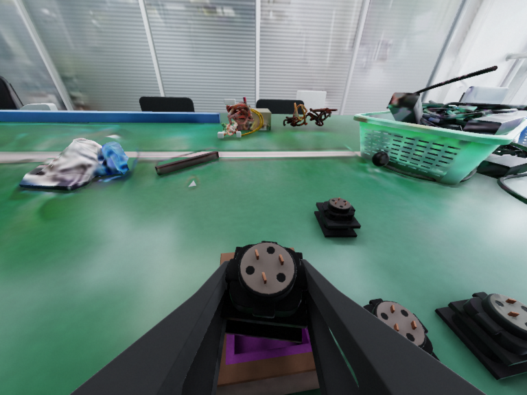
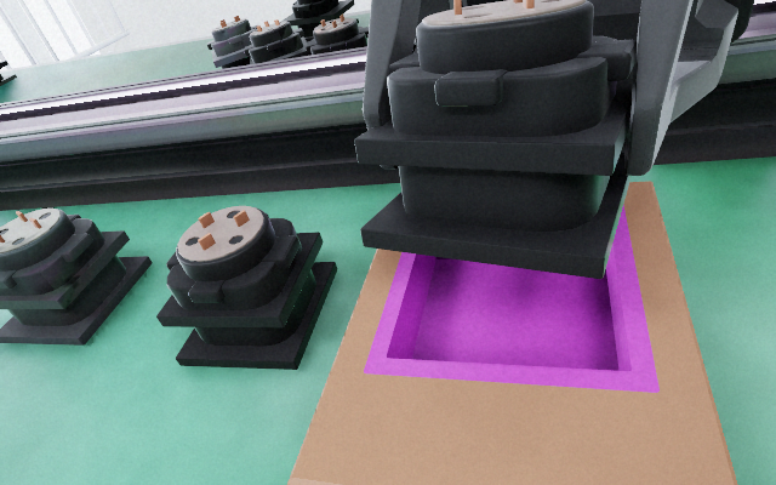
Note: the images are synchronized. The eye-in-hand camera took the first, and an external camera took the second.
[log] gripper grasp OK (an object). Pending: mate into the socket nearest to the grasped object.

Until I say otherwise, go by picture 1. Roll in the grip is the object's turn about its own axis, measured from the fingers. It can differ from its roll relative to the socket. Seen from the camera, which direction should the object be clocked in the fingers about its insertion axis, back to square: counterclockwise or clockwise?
counterclockwise
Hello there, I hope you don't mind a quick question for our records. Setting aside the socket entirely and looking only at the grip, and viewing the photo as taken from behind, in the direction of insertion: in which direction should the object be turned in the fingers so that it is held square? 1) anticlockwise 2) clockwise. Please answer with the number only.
1
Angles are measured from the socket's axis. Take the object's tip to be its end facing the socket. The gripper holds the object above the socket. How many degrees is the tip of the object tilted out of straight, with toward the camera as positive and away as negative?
-10°
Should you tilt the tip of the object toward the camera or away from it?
toward
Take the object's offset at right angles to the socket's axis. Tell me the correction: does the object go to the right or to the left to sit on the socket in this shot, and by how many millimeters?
To the right, 0.8 millimeters
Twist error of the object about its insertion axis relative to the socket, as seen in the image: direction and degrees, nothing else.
clockwise 13°
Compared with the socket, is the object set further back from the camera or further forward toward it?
Further forward
